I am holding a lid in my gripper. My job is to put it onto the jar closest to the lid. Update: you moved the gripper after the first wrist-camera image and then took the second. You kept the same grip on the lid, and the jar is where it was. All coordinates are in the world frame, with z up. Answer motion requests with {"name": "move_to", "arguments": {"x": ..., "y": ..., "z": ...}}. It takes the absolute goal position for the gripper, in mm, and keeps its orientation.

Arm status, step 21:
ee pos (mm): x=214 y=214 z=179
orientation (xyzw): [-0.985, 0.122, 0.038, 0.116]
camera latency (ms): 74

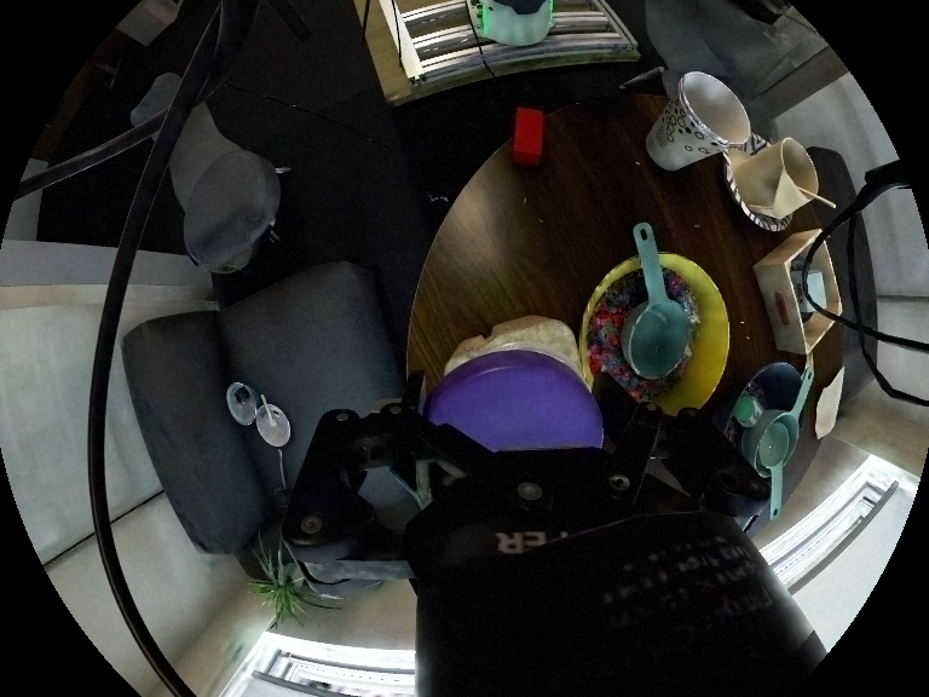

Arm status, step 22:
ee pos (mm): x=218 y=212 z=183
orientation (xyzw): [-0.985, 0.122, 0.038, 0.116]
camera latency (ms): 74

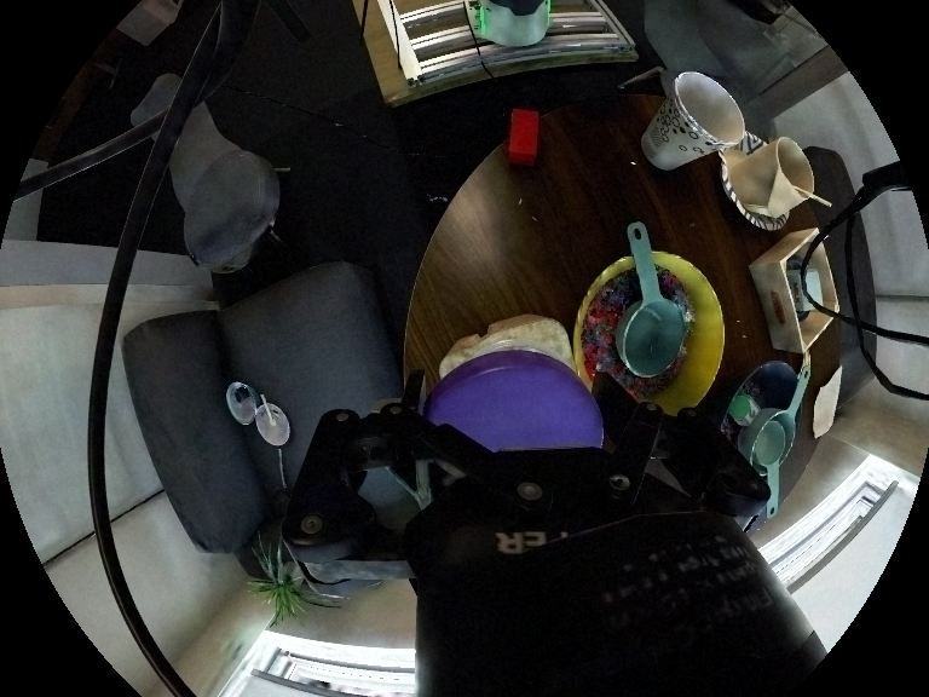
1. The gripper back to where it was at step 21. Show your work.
Now at x=218 y=212 z=183
Move by x=-4 y=2 z=-4
x: 218 - 4 = 214
y: 212 + 2 = 214
z: 183 - 4 = 179
Answer: {"name": "move_to", "arguments": {"x": 214, "y": 214, "z": 179}}
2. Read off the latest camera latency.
74 ms
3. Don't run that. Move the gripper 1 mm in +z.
{"name": "move_to", "arguments": {"x": 218, "y": 212, "z": 184}}
